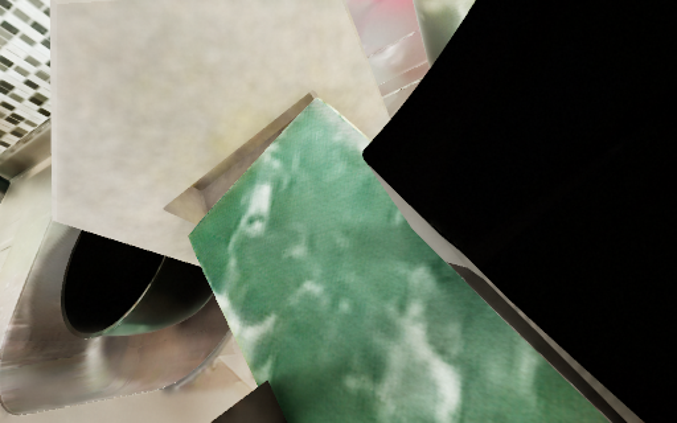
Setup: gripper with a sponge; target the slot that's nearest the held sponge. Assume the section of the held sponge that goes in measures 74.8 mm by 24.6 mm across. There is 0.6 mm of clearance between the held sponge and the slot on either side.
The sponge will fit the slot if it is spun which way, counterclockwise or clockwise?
clockwise

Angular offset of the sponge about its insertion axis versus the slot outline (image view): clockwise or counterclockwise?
counterclockwise

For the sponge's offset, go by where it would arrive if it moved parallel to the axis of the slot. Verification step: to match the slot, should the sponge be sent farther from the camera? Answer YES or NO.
NO

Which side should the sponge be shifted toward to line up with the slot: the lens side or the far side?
the lens side

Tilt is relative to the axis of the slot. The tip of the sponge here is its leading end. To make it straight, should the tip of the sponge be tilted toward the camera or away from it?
The tip should be tilted 5° away from the camera.

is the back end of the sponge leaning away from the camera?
yes

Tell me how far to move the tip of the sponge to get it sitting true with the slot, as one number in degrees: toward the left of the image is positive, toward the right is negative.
-9°

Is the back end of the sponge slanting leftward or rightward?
It slants rightward.

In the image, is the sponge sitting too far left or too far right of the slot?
Right

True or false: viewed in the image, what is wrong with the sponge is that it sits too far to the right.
True
